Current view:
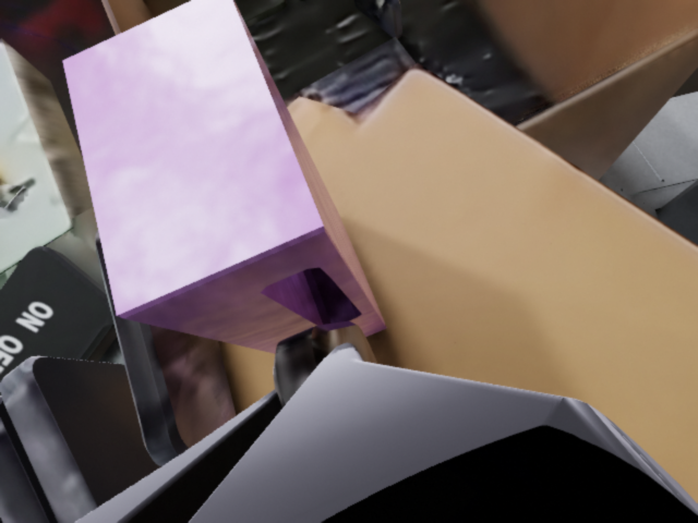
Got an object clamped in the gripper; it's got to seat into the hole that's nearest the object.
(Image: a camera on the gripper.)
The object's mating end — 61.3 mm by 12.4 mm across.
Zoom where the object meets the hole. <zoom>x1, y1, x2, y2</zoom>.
<zoom>180, 160, 410, 390</zoom>
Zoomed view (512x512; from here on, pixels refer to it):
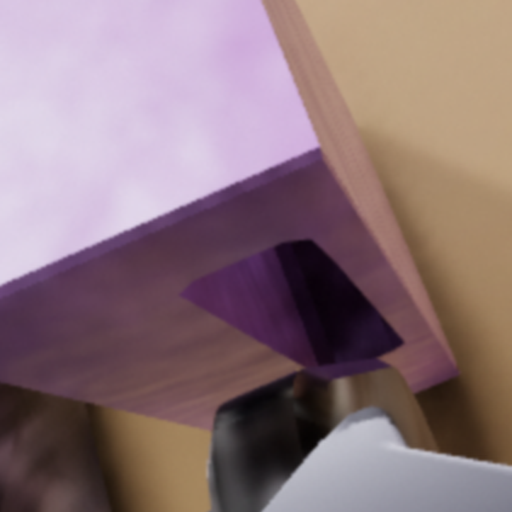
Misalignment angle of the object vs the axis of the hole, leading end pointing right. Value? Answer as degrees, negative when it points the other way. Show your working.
Leading end at (312, 374)
10 mm back along its center line: (346, 458)
If it were straight, that would be at (343, 459)
The difference has a component of 3.1 px right
At about 9.11 px/mm, that's 3.1 / 9.11 = 0.3 mm
Its back end leans asin(0.3 / 10) = 2° that way, so its leading end points left
Answer: -2
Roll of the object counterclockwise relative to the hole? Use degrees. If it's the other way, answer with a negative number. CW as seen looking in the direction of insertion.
+4
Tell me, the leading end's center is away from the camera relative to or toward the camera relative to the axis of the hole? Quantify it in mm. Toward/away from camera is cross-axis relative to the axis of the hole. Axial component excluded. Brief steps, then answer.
Leading end at (312, 374), hole at (319, 324)
Gap along the axis ≈ 5.6 mm
Pushed straight in, it lands at (296, 329)
Its miss has a component of 3.4 px toward the camera
Scale that way ≈ 2.16 px/mm
Offset = 3.4 / 2.16 = 1.6 mm
Answer: toward, 1.6 mm
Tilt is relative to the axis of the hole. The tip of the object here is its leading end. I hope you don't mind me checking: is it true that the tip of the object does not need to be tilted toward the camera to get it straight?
Yes
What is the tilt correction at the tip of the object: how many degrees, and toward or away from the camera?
9° away from the camera
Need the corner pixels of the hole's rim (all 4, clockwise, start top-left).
(170, 290), (310, 230), (407, 344), (324, 379)
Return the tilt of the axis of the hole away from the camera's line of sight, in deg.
76°
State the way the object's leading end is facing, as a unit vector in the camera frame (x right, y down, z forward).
[-0.39, -0.91, 0.16]
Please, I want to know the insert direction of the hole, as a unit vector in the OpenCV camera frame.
[-0.36, -0.88, 0.32]
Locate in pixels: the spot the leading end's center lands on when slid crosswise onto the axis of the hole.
(335, 368)
